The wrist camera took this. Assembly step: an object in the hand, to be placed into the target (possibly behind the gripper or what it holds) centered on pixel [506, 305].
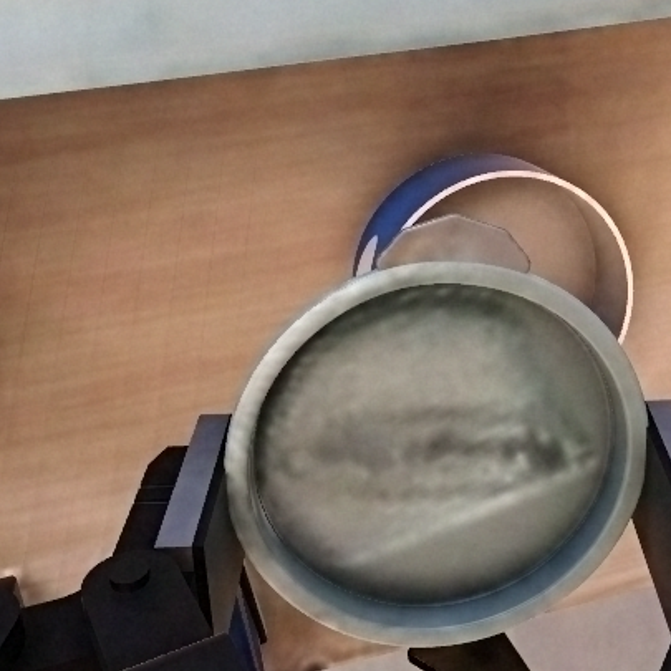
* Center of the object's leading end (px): [434, 439]
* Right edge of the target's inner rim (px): [629, 296]
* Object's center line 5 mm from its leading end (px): [438, 454]
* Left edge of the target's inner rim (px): [376, 316]
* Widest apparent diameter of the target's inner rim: 264 px
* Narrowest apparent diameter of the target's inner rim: 237 px
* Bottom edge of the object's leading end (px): [432, 591]
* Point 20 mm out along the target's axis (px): [537, 334]
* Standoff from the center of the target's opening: 63.9 mm
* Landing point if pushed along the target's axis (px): [358, 316]
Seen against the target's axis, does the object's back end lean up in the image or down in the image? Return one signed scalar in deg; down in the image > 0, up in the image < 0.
3
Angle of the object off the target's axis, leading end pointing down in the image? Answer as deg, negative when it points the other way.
-3
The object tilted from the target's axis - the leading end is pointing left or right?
Right
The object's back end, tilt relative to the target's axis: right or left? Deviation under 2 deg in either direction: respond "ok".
Left
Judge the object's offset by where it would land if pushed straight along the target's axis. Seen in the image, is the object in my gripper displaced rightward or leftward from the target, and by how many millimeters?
Leftward, 33.8 mm
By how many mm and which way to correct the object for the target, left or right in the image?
33.8 mm right
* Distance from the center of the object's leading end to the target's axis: 33.8 mm
